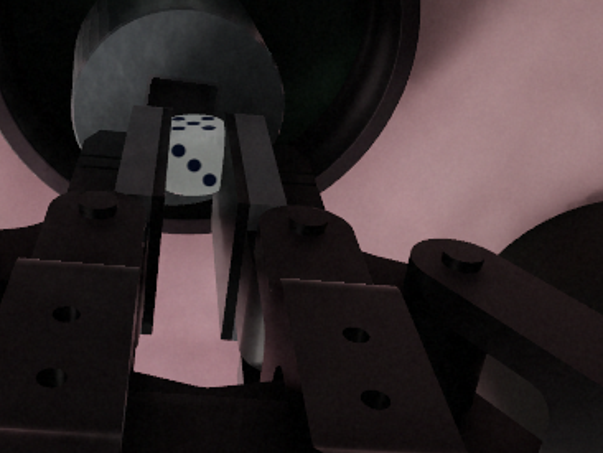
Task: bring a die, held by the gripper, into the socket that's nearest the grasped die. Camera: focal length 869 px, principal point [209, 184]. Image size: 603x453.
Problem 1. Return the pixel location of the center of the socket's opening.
[179, 112]

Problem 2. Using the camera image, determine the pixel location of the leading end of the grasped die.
[193, 143]

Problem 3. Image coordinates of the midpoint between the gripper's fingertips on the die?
[192, 179]

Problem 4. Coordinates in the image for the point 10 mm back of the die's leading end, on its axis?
[194, 163]

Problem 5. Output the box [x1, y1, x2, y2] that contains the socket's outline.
[141, 77, 218, 146]

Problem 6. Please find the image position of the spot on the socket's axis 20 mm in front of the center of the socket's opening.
[190, 163]

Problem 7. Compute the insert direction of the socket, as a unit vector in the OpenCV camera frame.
[-0.12, -0.46, 0.88]

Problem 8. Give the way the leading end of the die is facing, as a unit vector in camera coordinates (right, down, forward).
[-0.03, -0.37, 0.93]

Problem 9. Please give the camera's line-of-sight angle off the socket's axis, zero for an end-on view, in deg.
23°

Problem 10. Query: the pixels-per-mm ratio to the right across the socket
5.7

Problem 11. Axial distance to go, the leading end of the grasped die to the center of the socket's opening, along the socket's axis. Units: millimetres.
2 mm

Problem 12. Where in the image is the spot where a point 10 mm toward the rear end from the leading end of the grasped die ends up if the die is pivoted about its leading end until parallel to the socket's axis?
[199, 169]

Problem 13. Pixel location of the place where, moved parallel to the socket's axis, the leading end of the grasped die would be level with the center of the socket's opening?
[191, 138]

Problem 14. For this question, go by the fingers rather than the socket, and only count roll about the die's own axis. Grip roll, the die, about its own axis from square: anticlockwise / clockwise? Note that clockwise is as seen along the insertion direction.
Anticlockwise

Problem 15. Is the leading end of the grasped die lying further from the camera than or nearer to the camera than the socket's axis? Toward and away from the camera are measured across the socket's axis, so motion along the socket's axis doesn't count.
Further

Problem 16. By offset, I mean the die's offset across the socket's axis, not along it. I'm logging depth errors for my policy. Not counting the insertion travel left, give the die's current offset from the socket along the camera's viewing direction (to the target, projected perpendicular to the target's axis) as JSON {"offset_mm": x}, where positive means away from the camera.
{"offset_mm": 5}

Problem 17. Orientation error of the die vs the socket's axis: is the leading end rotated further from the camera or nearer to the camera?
Further

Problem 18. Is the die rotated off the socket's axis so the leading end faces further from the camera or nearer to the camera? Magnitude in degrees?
Further, 7°

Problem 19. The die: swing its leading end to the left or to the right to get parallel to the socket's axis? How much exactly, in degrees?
Left, 4°

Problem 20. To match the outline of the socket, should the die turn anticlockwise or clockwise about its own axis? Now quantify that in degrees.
Clockwise, 11°

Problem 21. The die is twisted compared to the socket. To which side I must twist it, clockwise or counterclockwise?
Clockwise
